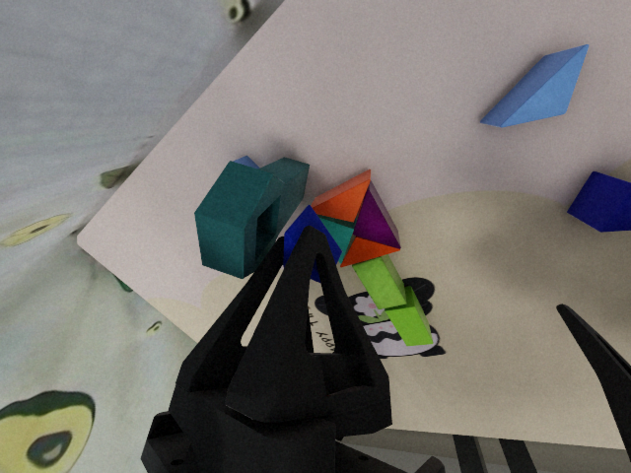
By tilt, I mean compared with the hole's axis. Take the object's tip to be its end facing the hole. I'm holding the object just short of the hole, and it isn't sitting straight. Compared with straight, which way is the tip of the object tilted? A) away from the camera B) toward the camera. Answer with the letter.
A

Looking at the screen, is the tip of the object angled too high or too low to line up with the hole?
Too high

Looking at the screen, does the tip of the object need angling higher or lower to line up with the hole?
Lower
